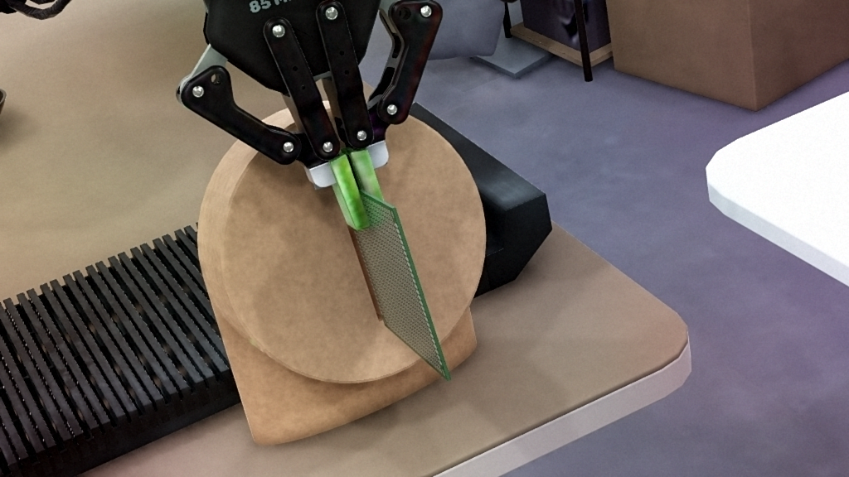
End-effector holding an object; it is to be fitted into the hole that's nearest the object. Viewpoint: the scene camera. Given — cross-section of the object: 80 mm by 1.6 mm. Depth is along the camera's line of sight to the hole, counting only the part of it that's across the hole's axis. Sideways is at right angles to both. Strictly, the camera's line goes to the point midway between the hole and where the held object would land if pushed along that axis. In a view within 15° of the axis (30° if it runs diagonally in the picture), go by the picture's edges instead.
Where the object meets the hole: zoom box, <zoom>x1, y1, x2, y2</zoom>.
<zoom>240, 140, 490, 390</zoom>
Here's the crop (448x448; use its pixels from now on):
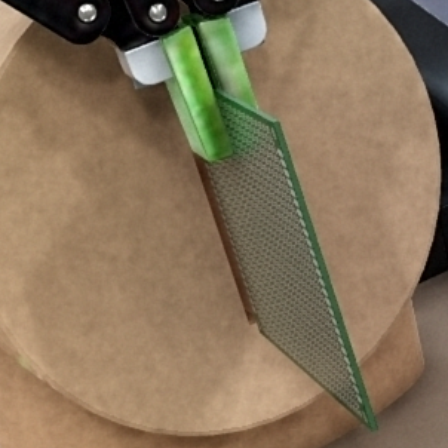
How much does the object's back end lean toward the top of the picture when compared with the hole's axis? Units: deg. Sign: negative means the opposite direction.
-4
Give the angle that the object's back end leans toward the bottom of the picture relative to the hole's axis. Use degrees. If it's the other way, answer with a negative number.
4
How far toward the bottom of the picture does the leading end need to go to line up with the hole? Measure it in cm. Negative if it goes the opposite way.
-0.24
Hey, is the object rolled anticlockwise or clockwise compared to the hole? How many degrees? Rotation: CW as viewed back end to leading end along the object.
1 degree clockwise
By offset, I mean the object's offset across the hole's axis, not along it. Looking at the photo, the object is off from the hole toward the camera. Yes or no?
No
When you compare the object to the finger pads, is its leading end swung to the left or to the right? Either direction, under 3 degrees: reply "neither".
neither
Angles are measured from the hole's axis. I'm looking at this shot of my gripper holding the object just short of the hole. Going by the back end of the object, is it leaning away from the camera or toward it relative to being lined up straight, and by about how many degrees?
Toward the camera, 7°
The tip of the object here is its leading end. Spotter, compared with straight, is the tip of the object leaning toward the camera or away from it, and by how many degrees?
Away from the camera, 7°
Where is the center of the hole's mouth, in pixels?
[212, 189]
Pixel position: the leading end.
[219, 201]
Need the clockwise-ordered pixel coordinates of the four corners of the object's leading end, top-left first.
[173, 69], [178, 67], [265, 330], [260, 332]
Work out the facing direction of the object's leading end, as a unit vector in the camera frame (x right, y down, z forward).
[-0.25, -0.14, 0.96]
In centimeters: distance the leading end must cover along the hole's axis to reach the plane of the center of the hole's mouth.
0.53 cm
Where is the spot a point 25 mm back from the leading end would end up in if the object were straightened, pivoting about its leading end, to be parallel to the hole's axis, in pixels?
[250, 213]
